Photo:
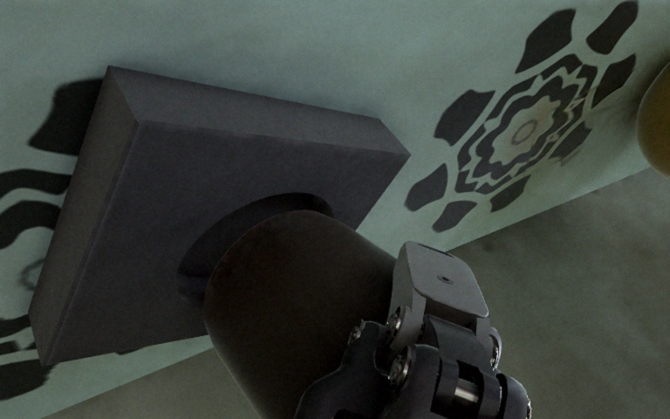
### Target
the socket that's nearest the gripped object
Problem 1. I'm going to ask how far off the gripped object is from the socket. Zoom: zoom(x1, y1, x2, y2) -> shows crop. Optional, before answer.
zoom(70, 129, 360, 419)
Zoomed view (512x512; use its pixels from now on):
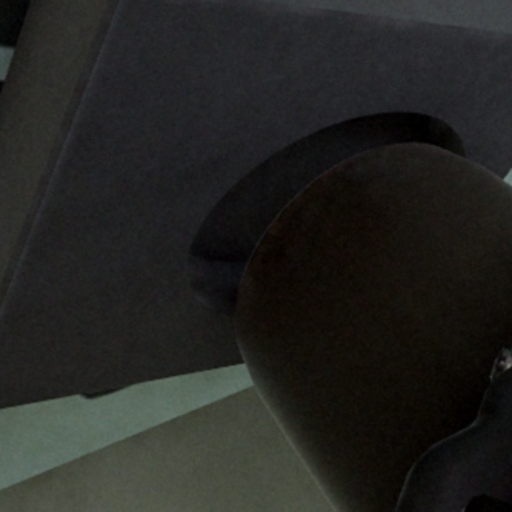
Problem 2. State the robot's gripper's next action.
Swing the gripped object's back end 12 deg to the left and 11 deg further from the camera, pivoting on its leading end. Then guide it straight in.
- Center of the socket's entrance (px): (335, 222)
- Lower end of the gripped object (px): (361, 264)
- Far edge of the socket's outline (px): (369, 281)
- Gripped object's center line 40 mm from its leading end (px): (474, 377)
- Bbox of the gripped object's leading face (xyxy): [232, 140, 471, 379]
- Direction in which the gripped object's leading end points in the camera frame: [-0.63, -0.47, 0.62]
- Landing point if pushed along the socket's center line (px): (336, 221)
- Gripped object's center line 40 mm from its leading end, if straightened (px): (449, 417)
